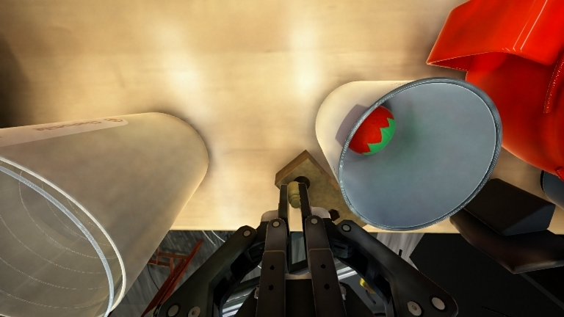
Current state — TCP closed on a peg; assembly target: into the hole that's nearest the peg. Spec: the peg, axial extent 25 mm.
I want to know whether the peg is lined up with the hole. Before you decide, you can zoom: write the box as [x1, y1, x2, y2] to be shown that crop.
[260, 150, 360, 250]
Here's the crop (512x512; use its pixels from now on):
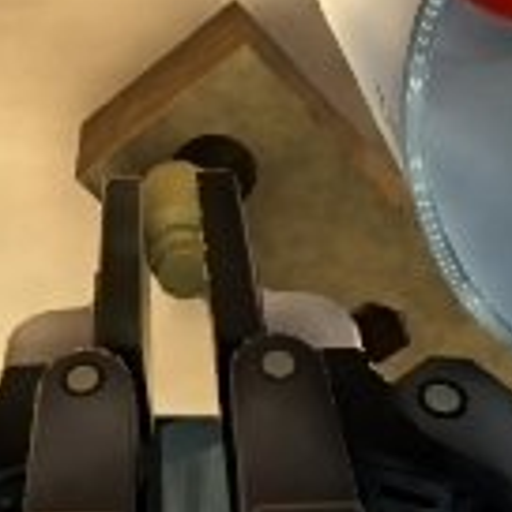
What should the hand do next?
Shift the peg 6.6 mm right and 2.1 mm toward the camera. Then push it straight in.
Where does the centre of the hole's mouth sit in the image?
(213, 173)
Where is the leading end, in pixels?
(177, 193)
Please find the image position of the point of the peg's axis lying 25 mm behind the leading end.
(182, 274)
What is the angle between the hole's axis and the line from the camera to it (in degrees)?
30 degrees
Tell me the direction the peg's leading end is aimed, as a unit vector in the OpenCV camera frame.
[0.03, -0.34, 0.94]
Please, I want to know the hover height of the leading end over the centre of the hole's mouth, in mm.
2.2 mm
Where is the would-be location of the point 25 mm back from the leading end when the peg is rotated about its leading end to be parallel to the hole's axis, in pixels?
(183, 278)
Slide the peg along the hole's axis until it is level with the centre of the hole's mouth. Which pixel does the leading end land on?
(176, 187)
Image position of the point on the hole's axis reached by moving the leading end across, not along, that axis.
(214, 179)
